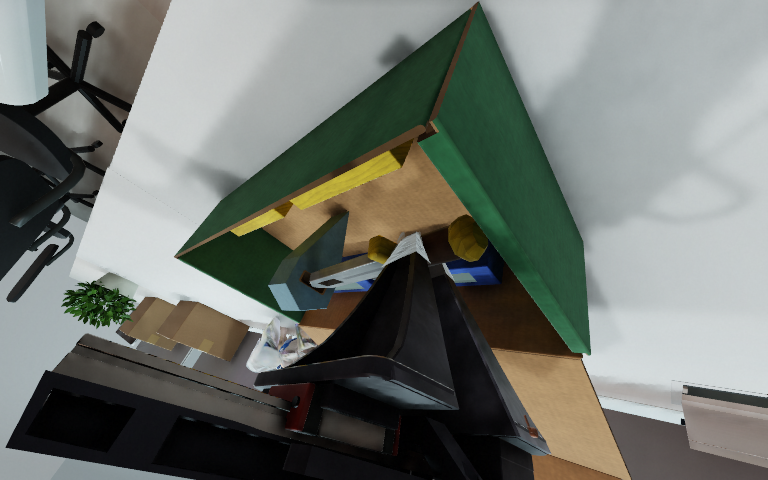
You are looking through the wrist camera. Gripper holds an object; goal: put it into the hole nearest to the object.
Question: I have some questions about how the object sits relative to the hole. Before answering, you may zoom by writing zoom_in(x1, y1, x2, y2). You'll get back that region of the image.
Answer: zoom_in(270, 240, 380, 350)
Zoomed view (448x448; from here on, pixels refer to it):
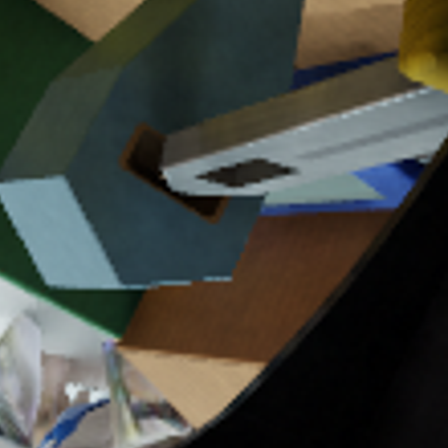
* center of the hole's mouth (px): [178, 174]
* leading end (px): [181, 173]
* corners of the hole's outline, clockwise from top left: [144, 127], [229, 182], [211, 220], [124, 165]
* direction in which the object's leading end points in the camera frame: [-0.67, 0.25, 0.69]
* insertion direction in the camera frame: [-0.71, 0.15, 0.69]
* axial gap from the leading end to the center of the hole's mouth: 1.8 mm
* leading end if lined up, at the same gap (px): [183, 174]
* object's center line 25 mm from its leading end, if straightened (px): [259, 166]
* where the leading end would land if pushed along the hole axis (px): [176, 174]
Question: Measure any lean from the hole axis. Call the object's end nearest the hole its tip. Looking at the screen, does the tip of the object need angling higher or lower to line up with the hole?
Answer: Higher
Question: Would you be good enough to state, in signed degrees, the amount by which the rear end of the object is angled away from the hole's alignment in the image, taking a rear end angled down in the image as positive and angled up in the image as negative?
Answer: -6°
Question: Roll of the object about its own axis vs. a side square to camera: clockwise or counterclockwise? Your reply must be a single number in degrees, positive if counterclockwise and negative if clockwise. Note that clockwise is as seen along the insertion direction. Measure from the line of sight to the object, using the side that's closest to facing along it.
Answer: -29
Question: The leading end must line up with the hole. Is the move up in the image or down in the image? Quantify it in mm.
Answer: 0.1 mm down
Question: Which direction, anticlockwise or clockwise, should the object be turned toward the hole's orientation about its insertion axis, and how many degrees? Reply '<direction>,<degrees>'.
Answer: clockwise,14
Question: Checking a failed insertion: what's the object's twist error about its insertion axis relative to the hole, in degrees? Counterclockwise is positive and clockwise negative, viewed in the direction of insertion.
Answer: 14°
